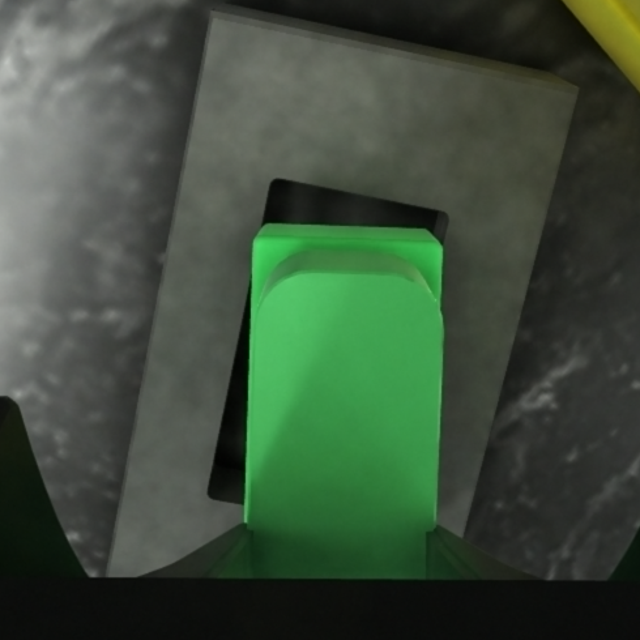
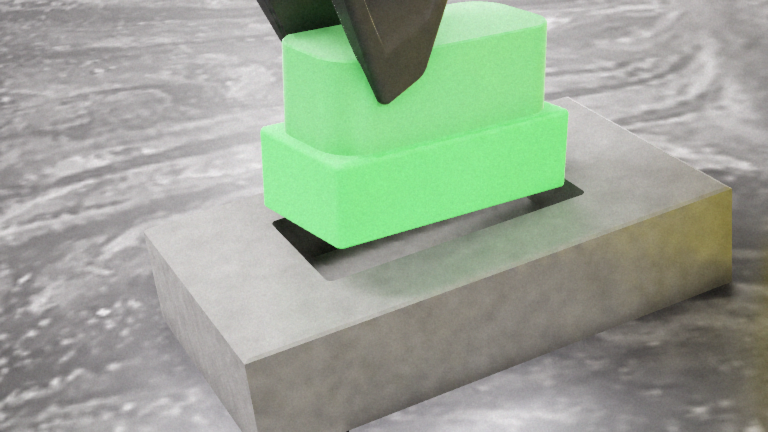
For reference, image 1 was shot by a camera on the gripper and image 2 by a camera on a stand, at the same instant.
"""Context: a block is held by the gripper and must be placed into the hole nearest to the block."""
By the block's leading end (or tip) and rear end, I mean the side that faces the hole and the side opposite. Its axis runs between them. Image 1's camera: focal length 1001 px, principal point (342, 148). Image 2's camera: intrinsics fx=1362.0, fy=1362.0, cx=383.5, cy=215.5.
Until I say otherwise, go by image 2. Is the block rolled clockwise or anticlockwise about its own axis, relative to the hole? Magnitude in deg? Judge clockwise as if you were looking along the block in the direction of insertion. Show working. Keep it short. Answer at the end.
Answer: Across its leading end, its midline runs from (299, 226) to (522, 166)
Matched to the hole, that would run from (287, 218) to (535, 173)
So it's rolled about 10° anticlockwise
=> 10° anticlockwise

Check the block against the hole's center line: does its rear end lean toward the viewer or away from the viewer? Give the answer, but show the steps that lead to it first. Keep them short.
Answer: If it were straight, the block would be seen about 63° from end-on
It's seen about 69° from end-on
Its rear end leans 69 - 63 = 6° away from the viewer, so its leading end points toward the viewer
=> Away

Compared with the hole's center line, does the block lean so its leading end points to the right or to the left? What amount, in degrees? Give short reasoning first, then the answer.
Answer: Leading end at (416, 194)
20 mm back along its center line: (417, 110)
If it were straight, that would be at (407, 114)
The difference has a component of 10.2 px to the right
At about 4.53 px/mm, that's 10.2 / 4.53 = 2.3 mm
Its rear end leans asin(2.3 / 20) = 7° that way, so its leading end points to the left
=> 7° left

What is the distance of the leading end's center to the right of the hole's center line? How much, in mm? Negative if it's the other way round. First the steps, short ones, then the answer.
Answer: Leading end at (416, 194), hole at (427, 207)
Gap along the axis ≈ 6.1 mm
Pushed straight in, it lands at (419, 218)
Its miss has a component of 8.7 px to the left
Scale that way ≈ 4.33 px/mm
Offset = 8.7 / 4.33 = 2.0 mm
=> -2.0

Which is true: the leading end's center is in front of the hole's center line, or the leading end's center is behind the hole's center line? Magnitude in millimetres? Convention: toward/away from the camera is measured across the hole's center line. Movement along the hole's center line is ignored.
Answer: 4.8 mm in front

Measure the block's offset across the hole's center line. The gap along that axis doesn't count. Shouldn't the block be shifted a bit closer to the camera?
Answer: No

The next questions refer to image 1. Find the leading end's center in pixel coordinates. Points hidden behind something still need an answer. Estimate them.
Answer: (340, 395)

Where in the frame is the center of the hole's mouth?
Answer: (325, 359)

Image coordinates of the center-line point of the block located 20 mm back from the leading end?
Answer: (341, 430)

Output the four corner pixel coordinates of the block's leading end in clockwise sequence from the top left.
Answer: (260, 222), (431, 228), (417, 564), (250, 559)

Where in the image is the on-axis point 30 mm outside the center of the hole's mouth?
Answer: (326, 434)

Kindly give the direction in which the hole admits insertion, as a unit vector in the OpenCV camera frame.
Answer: [-0.03, -0.19, 0.98]

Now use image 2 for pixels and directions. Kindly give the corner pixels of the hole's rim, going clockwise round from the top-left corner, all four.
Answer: (269, 222), (511, 143), (586, 193), (328, 282)

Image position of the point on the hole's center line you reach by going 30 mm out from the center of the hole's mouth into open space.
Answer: (413, 88)

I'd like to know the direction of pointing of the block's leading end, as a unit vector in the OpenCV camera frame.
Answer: [0.00, 0.93, 0.38]

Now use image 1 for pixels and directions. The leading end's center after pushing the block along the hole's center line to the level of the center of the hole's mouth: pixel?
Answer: (339, 381)

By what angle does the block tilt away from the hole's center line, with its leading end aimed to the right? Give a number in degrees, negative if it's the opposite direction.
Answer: 0
